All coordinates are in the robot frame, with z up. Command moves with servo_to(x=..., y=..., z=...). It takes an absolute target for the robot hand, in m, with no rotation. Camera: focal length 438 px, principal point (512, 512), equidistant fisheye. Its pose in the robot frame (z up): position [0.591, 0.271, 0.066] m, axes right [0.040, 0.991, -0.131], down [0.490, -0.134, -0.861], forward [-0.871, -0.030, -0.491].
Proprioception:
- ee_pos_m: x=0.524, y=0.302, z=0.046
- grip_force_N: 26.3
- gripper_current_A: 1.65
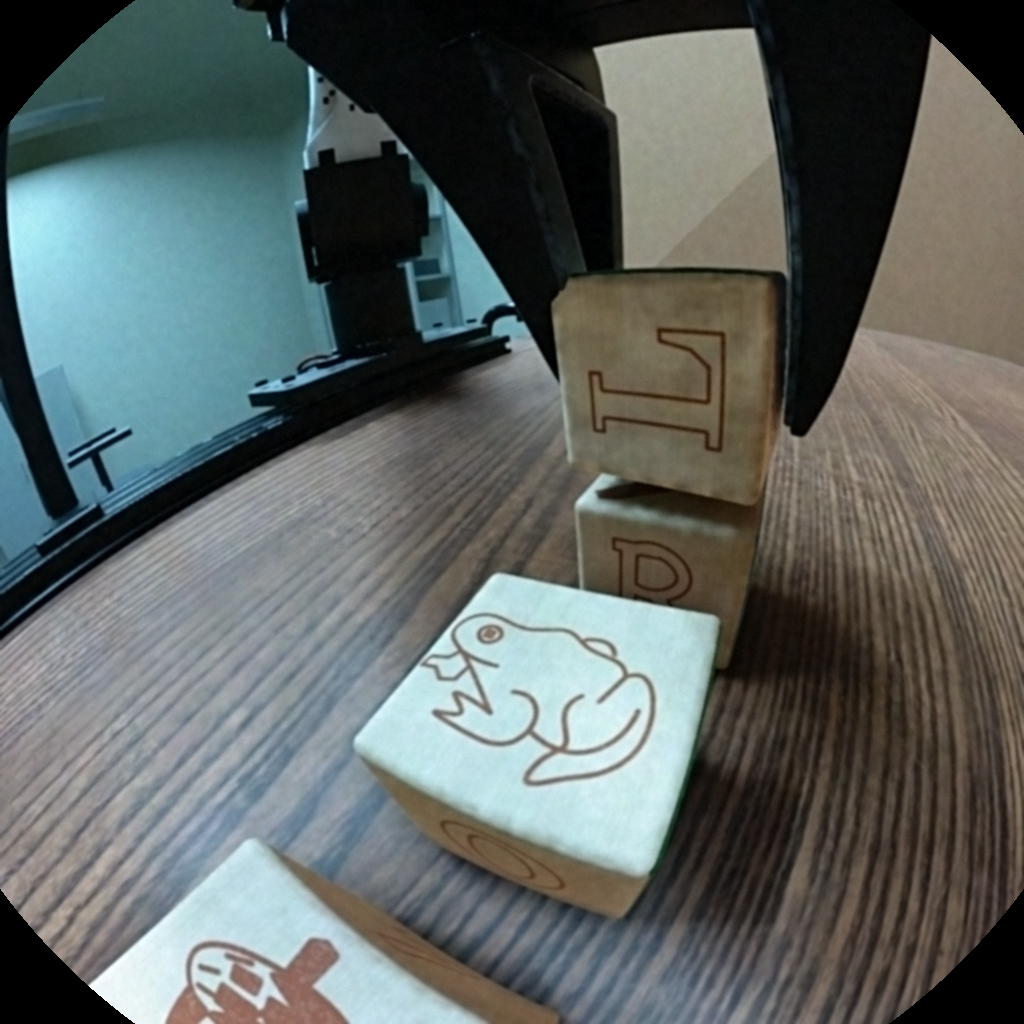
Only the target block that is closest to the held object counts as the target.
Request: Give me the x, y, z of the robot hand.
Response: x=0.524, y=0.302, z=0.046
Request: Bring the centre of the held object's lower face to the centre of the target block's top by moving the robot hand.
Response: servo_to(x=0.524, y=0.302, z=0.041)
